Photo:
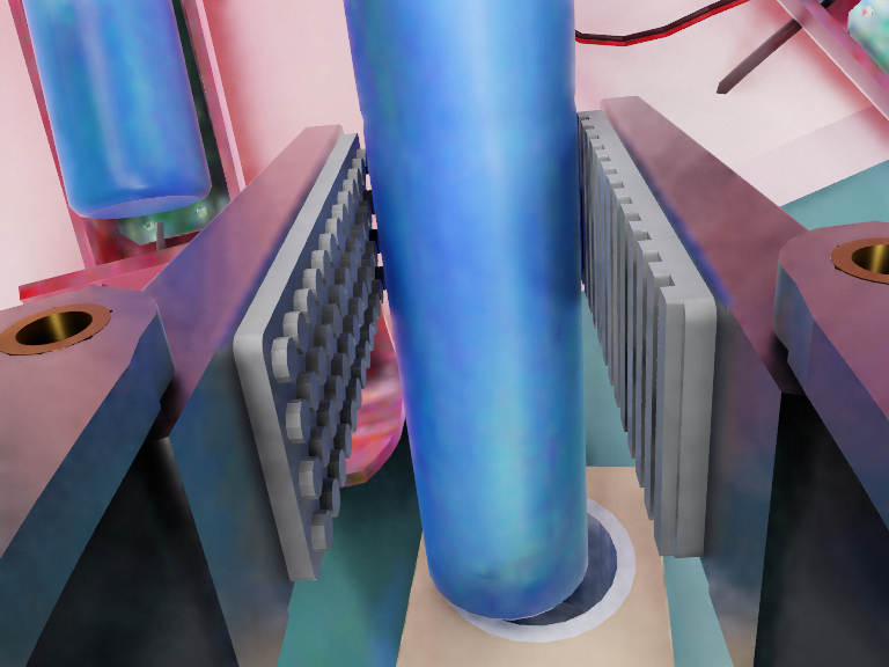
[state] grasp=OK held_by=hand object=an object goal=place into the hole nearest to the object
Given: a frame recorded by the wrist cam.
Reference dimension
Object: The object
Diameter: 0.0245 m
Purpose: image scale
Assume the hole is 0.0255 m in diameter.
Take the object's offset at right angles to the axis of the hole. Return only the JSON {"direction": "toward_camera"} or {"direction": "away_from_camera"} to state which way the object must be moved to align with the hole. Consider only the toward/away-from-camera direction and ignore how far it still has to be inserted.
{"direction": "away_from_camera"}

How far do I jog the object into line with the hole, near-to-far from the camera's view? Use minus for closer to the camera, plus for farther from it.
+2.3 mm

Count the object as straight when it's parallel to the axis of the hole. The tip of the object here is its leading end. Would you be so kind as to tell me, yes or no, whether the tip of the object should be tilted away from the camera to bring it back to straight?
Yes

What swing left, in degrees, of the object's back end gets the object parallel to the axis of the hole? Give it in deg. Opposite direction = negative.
0
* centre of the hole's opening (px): (534,556)
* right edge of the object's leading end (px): (585,561)
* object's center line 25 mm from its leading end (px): (496,434)
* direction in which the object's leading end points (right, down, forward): [0.10, 0.87, 0.48]
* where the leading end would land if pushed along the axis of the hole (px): (508,569)
